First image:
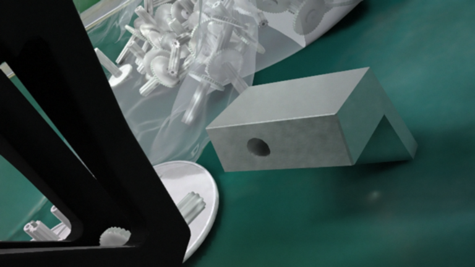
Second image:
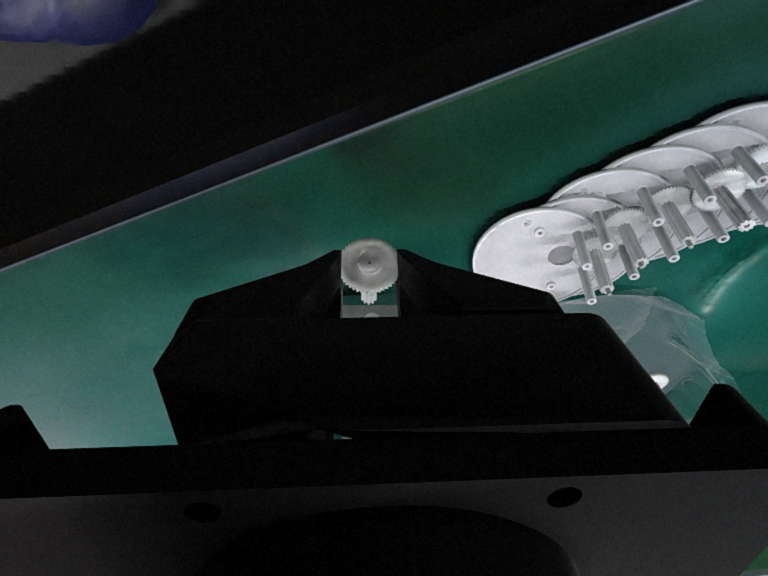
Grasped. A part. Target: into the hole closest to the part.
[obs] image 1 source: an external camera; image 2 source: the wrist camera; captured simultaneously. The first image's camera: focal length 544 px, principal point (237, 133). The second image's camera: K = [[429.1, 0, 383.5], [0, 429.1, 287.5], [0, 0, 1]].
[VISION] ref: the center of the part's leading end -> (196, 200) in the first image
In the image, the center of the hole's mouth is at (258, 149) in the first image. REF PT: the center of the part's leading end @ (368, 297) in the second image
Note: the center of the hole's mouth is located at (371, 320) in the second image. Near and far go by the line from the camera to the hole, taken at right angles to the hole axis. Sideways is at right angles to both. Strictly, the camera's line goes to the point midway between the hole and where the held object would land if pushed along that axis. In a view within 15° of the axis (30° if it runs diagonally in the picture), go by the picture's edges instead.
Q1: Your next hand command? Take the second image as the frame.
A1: Swing the part's back end 5° left, pivoting on its leading end. Shift the part 4 mm farther from the camera. Then guide it straight in.
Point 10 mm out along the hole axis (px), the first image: (243, 166)
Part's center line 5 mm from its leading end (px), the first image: (185, 211)
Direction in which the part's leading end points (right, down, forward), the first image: [0.54, -0.52, 0.66]
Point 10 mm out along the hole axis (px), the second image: (370, 312)
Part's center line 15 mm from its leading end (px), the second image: (369, 279)
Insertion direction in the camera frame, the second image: [0.05, 0.45, 0.89]
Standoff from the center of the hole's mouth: 32 mm
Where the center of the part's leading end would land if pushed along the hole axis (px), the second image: (374, 328)
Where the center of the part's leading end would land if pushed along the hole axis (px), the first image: (251, 139)
